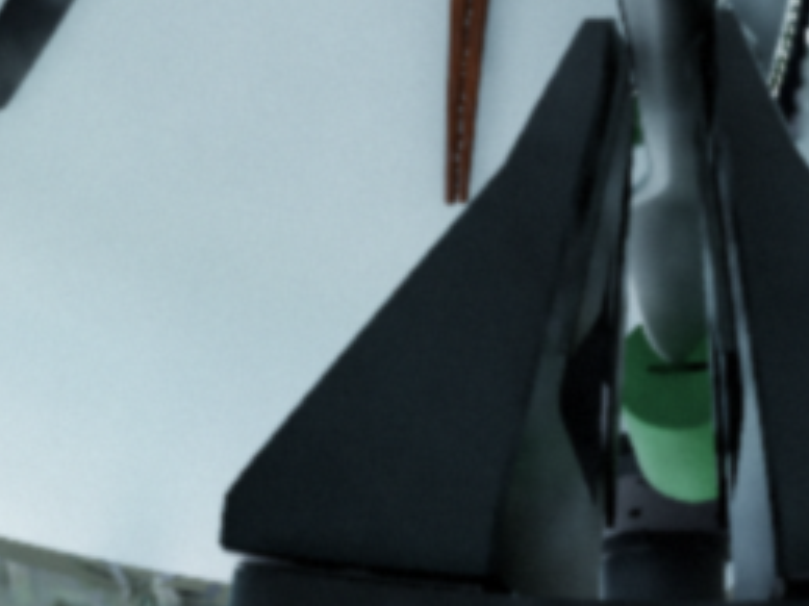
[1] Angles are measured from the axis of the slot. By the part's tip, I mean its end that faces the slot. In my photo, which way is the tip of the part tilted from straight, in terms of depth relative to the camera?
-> Away from the camera
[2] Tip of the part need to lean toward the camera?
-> Yes
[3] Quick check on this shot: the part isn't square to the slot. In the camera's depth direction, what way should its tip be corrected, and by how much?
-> Toward the camera, 13°
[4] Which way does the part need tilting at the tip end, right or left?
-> Right
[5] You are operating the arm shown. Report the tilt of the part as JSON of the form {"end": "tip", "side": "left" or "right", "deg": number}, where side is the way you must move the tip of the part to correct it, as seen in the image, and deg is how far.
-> {"end": "tip", "side": "right", "deg": 2}
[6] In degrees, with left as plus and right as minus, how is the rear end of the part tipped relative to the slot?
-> -2°
